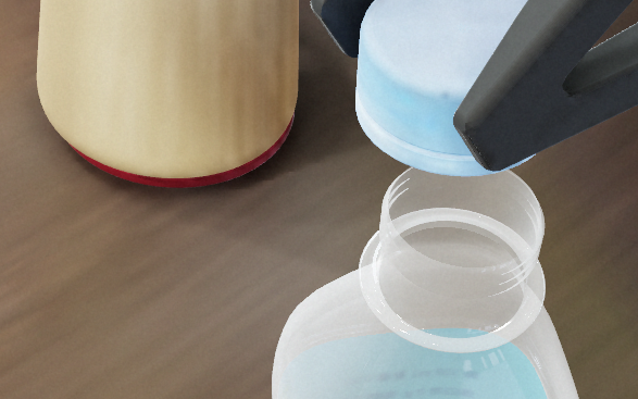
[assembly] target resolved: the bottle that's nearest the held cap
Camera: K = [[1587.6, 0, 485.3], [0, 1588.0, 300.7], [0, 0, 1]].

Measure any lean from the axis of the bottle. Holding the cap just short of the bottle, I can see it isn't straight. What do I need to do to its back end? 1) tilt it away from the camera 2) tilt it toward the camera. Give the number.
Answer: 2
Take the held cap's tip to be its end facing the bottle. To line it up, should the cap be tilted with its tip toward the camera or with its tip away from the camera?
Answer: Tilt it 2.7° with its tip away from the camera.
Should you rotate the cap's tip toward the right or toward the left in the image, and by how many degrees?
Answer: Toward the left, 2.9°
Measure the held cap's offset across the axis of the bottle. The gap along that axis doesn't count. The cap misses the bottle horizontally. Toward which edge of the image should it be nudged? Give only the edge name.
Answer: right
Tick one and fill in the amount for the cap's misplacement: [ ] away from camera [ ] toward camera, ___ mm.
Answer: Away from camera, 1 mm
